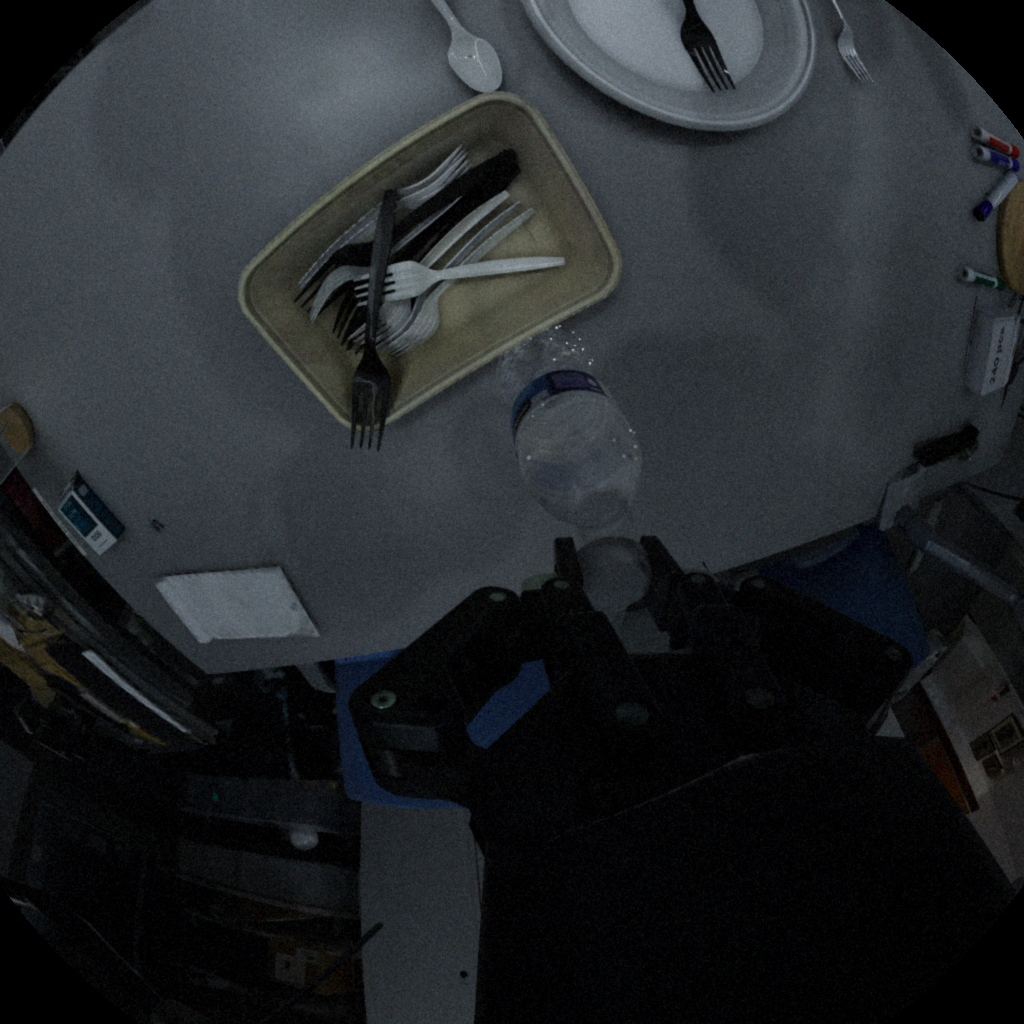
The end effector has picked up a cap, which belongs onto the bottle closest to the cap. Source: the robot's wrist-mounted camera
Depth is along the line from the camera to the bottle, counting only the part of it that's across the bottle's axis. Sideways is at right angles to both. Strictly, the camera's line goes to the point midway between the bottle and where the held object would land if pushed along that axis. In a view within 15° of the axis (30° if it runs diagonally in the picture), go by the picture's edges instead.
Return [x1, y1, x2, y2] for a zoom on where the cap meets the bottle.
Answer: [520, 460, 670, 610]
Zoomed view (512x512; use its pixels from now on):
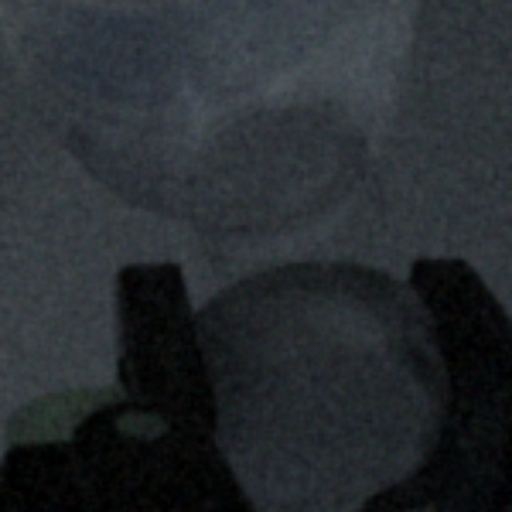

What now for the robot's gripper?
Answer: Tilt the cap's tail end 6.5° to the right, pivoting on its leading end. Move the cap 0.4 cm to the right and 0.3 cm away from the viewer. Then guide it straight on.

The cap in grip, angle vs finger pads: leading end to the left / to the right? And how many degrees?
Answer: left, 0.3°
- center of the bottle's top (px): (297, 231)
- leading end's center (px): (303, 349)
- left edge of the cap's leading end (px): (175, 383)
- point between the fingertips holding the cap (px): (290, 338)
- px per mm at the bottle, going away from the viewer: 5.8
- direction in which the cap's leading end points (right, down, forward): [0.01, -0.68, 0.73]
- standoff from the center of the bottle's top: 2.0 cm
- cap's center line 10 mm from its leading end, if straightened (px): (326, 417)
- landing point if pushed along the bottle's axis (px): (260, 227)
